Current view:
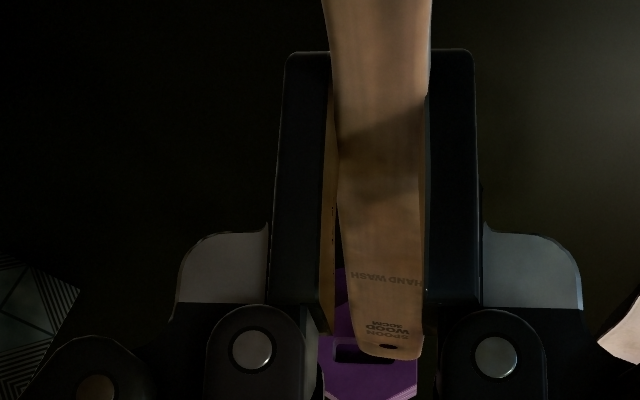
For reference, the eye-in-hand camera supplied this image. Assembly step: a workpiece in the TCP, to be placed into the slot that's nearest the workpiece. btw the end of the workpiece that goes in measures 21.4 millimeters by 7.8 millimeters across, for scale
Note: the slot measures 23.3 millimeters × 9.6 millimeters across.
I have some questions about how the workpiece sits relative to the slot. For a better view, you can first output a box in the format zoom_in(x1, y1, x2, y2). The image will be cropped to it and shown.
zoom_in(270, 200, 470, 400)
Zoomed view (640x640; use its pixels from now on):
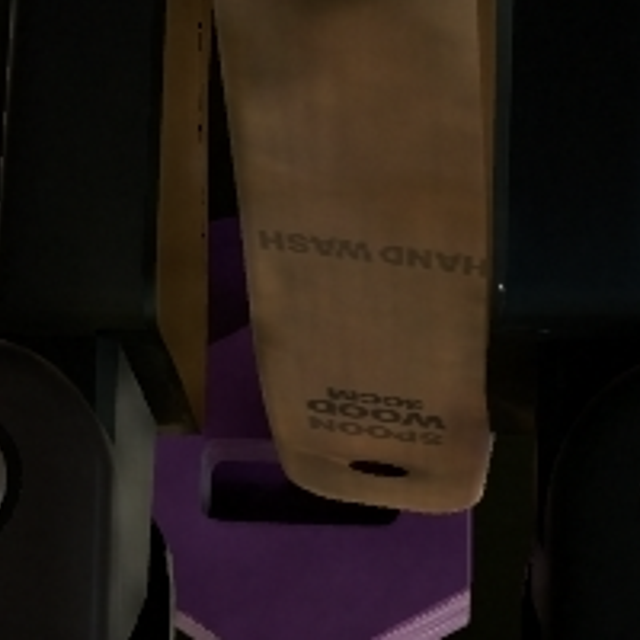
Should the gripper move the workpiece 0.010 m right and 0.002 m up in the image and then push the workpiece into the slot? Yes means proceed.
No. That move goes the wrong way. Twist the workpiece 6.0° counterclockwise, as seen from its rear end. Shift the workpiece 0.010 m left and 0.002 m up in the image. Then slide it straight in.
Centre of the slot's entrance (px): [299, 482]
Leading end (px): [385, 475]
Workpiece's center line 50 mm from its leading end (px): [380, 360]
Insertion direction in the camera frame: [0.11, 0.39, 0.92]
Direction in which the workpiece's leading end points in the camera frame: [0.10, 0.39, 0.91]
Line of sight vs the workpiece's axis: 11.8°
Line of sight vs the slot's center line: 11.6°
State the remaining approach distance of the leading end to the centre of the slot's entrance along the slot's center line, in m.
Unclear from nearly end-on: roughly 0.005 to 0.034 m. A side view would settle it.
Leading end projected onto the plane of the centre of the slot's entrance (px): [388, 501]
